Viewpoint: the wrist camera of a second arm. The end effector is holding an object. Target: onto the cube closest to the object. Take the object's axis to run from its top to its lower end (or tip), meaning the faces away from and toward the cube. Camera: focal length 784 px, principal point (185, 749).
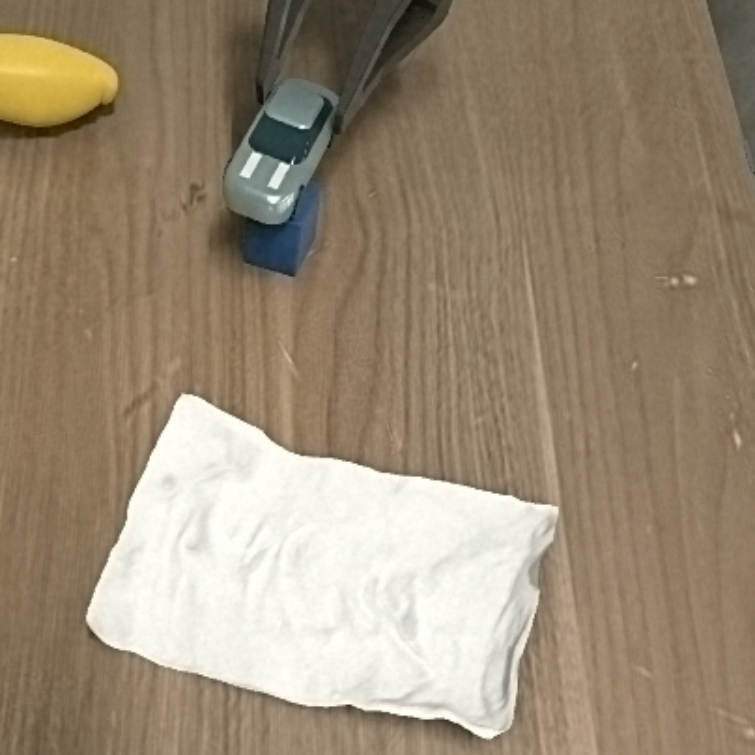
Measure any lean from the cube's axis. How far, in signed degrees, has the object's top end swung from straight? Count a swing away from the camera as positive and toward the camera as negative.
-2°

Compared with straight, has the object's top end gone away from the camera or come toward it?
Toward

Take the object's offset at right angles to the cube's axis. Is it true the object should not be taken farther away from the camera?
Yes

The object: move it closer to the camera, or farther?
Closer

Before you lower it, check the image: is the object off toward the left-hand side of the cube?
Yes

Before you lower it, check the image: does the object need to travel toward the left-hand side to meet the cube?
No

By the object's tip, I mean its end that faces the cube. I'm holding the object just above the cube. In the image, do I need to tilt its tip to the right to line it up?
Yes

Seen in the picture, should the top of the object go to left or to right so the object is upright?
left

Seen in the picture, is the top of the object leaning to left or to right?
right
